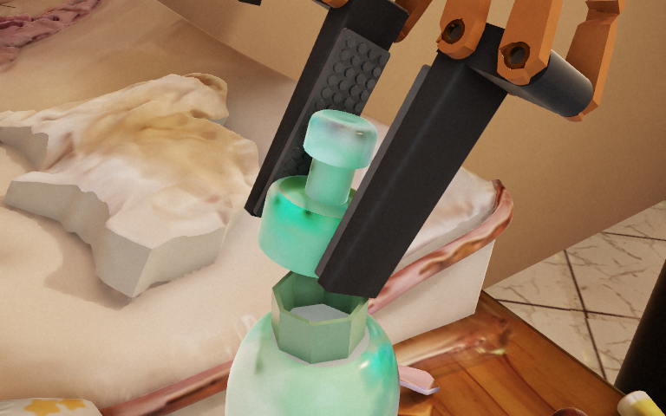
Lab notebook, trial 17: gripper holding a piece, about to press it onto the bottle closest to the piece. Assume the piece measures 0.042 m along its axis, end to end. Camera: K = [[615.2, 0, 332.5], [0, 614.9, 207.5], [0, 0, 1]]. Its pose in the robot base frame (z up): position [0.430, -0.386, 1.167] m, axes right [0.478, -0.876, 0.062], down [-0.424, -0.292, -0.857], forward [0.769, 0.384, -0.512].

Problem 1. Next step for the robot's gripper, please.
Swing the piece's top 11° left and 7° to the near side, pivoting on its lower end. Move the piece 3 mm right and 14 mm to the near side. Then push it straight on.
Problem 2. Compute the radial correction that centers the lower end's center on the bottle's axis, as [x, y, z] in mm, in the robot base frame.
[-10.4, -9.4, 0.0]
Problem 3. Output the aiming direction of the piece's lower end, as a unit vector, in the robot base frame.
[-0.19, 0.11, -0.98]
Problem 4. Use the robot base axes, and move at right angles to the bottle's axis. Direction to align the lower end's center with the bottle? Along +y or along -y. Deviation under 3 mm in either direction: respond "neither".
-y
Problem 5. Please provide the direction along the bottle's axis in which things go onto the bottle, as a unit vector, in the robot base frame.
[0.00, 0.00, -1.00]
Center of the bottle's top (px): (320, 293)
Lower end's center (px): (311, 249)
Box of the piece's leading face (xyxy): [256, 223, 363, 279]
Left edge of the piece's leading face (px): (256, 237)
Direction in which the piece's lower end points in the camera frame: [-0.25, 0.89, 0.39]
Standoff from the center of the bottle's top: 6 mm
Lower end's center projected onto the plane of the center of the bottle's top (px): (310, 265)
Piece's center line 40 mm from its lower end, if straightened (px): (317, 128)
